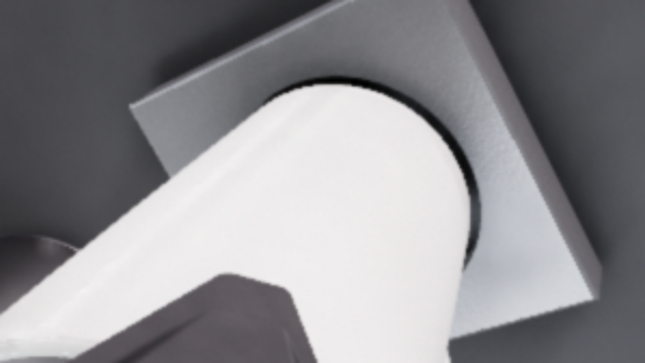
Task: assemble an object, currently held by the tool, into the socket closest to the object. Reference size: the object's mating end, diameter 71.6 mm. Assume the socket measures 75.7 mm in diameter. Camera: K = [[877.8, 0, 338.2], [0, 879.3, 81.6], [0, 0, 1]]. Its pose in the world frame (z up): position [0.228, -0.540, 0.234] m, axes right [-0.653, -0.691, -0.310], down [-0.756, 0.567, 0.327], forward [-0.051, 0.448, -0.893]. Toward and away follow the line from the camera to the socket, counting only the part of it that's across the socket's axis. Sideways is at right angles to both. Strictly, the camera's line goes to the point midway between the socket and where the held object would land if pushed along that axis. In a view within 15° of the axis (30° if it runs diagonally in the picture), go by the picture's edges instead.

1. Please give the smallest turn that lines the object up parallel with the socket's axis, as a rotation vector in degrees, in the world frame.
[0, 1, 0]

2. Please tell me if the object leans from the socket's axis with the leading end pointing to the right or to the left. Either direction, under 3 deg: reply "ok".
ok

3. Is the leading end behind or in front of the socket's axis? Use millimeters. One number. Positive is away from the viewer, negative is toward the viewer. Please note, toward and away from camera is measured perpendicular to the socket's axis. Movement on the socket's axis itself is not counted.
-3.4

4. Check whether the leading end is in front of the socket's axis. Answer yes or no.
yes

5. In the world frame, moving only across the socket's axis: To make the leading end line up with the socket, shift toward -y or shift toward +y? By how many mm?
+y, 3.0 mm

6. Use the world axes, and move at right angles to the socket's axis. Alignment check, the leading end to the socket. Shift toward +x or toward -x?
-x

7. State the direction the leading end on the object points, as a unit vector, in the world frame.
[0.02, 0.01, -1.00]

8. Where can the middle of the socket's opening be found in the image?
[349, 200]

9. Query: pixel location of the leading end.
[347, 198]

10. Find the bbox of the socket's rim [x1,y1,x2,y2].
[229, 77, 480, 314]

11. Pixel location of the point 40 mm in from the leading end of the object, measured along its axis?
[300, 274]

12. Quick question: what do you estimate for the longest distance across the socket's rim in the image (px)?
264 px

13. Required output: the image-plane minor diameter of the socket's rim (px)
223 px

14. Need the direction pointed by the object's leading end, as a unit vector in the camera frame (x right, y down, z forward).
[0.29, -0.34, 0.89]

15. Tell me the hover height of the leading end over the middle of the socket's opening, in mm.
5.2 mm

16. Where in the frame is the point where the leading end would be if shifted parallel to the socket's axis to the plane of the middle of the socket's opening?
[352, 190]

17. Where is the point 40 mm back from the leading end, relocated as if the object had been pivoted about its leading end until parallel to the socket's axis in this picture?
[297, 272]
